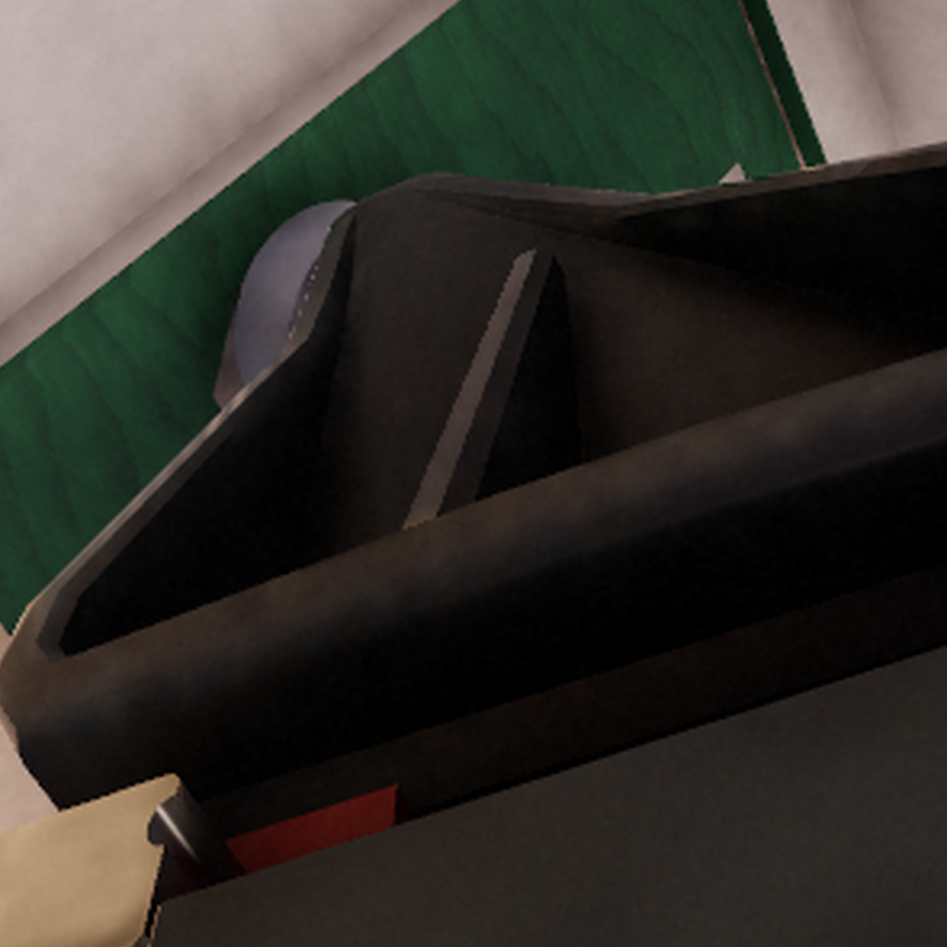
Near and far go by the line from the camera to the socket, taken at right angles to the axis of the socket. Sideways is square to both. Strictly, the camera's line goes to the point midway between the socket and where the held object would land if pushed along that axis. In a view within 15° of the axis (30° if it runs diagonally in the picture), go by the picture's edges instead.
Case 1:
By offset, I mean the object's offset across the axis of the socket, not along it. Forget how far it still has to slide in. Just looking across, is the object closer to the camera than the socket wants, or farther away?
closer
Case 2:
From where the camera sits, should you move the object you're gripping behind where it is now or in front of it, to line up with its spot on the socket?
Behind
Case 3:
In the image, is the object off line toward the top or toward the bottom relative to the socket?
Toward the top
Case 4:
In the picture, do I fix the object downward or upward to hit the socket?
Fix it downward in the picture.
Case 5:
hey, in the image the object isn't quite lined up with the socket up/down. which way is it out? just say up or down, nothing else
up
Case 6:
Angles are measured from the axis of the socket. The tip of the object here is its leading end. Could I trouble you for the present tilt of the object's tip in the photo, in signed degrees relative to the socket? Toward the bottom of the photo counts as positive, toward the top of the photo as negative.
+6.7°
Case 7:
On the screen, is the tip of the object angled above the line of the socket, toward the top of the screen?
No
